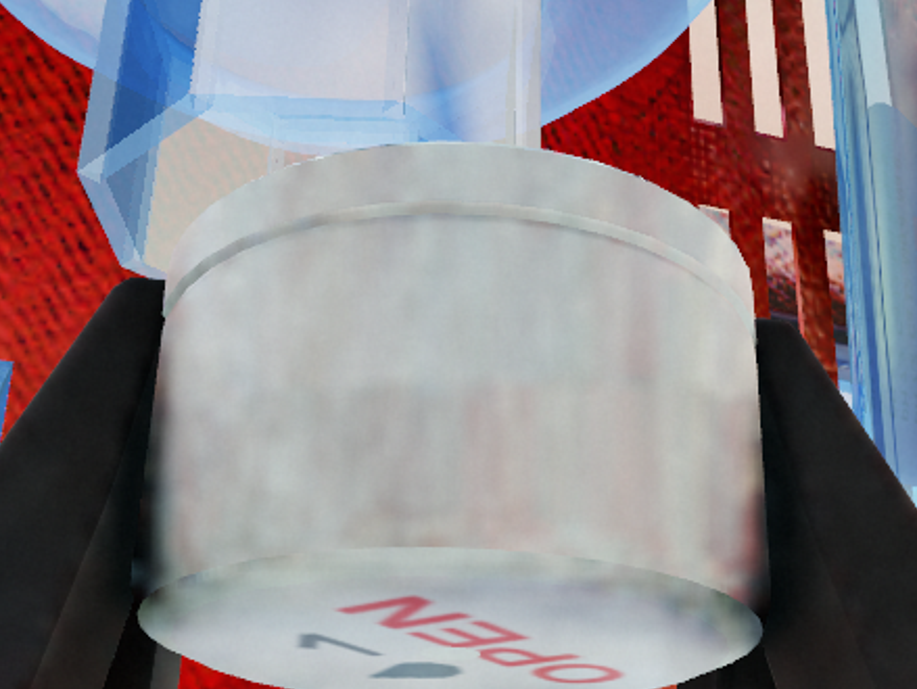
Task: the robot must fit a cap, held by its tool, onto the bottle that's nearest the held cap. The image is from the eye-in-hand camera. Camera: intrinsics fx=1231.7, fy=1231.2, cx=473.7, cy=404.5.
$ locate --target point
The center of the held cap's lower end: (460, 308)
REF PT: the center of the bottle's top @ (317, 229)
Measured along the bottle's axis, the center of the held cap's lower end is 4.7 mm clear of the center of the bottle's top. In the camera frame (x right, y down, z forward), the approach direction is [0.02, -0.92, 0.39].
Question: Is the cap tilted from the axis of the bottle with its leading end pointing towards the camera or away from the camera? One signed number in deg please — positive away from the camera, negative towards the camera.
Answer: 1.3
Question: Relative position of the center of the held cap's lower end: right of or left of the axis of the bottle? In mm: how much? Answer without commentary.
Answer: right, 8.3 mm
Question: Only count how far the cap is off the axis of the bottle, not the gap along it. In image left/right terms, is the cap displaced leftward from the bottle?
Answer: No
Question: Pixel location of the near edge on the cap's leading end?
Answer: (488, 135)
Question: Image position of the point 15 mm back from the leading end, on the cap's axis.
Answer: (452, 564)
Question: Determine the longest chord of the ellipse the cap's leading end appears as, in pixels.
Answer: 582 px
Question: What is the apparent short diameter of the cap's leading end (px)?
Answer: 285 px
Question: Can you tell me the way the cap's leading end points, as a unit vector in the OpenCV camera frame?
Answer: [0.02, -0.91, 0.41]
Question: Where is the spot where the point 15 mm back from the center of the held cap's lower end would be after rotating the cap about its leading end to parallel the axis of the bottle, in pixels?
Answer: (453, 566)
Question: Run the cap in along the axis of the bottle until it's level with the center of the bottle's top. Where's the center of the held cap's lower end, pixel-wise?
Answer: (461, 235)
